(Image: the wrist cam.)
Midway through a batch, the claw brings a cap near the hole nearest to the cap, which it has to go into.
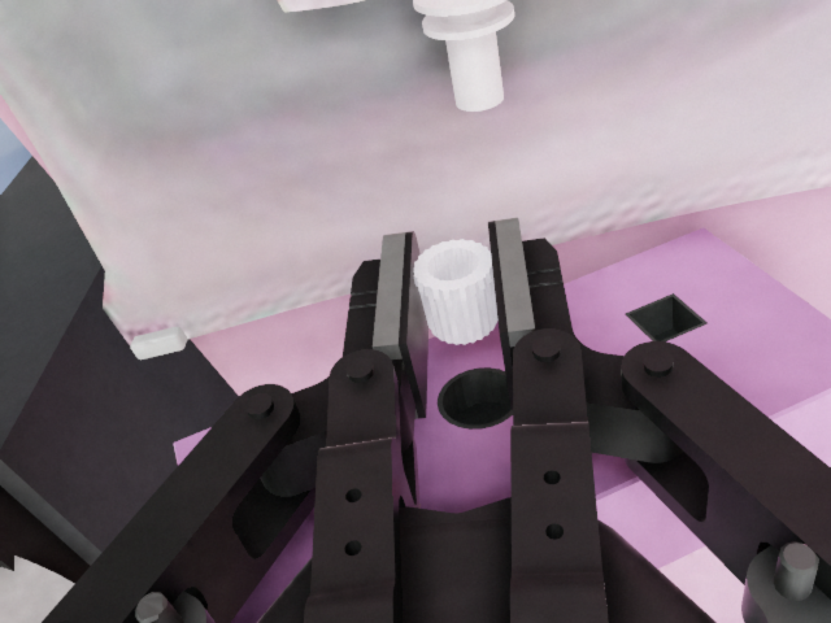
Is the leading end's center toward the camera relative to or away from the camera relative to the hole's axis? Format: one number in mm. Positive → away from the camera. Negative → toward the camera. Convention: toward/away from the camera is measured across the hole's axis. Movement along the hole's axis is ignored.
+8
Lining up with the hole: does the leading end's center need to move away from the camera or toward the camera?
Toward
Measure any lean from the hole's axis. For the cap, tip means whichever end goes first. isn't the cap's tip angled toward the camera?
no
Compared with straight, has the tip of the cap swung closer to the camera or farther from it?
farther
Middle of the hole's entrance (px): [479, 397]
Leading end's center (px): [464, 323]
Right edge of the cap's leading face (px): [498, 316]
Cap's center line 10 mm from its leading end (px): [457, 289]
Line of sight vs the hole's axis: 46°
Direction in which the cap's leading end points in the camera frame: [0.18, 0.74, 0.65]
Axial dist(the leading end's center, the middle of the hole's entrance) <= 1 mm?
No
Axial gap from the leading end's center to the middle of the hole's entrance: 16 mm
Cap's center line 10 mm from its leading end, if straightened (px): [457, 288]
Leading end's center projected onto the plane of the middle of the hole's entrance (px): [474, 374]
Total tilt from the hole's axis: 3°
